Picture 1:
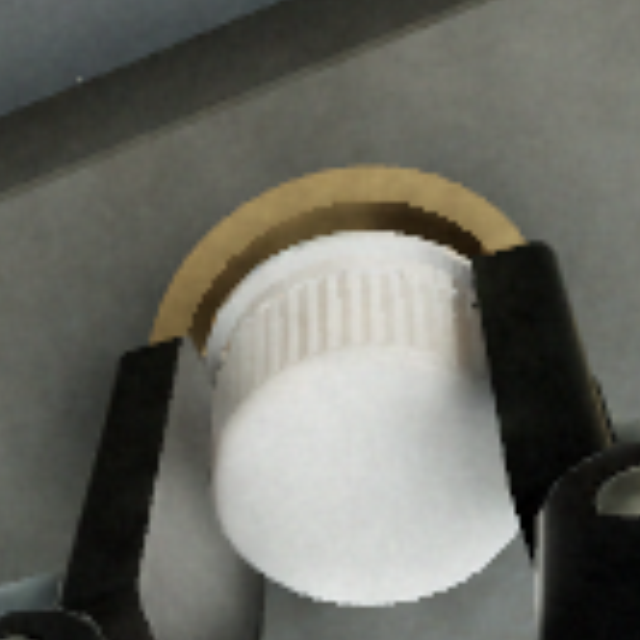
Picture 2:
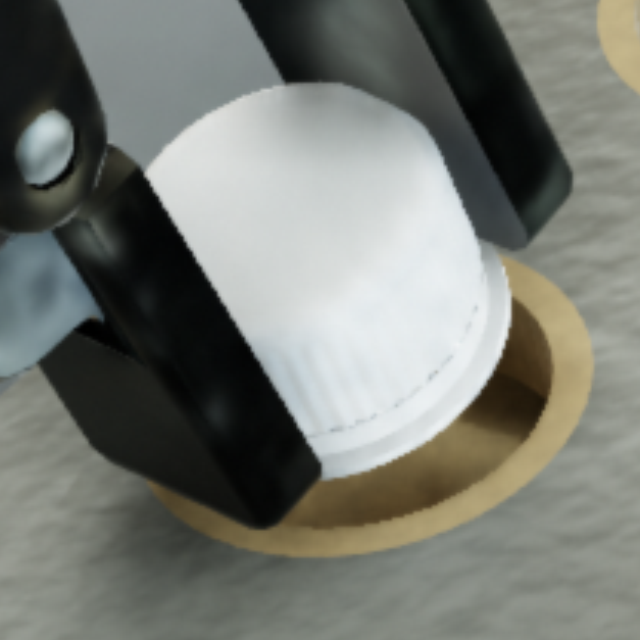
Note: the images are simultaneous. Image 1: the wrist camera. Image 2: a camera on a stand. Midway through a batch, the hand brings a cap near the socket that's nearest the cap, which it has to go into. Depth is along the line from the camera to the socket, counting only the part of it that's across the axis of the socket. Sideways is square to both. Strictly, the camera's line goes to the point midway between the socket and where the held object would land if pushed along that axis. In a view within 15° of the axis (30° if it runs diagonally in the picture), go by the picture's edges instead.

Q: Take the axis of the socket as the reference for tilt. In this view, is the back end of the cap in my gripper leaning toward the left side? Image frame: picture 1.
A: Yes

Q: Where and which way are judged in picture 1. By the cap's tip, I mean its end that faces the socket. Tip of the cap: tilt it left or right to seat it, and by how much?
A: Left by 11°

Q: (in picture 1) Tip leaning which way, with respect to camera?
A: Toward the camera.

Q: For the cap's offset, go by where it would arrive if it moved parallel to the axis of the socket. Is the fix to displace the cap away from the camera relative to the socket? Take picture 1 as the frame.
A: Yes
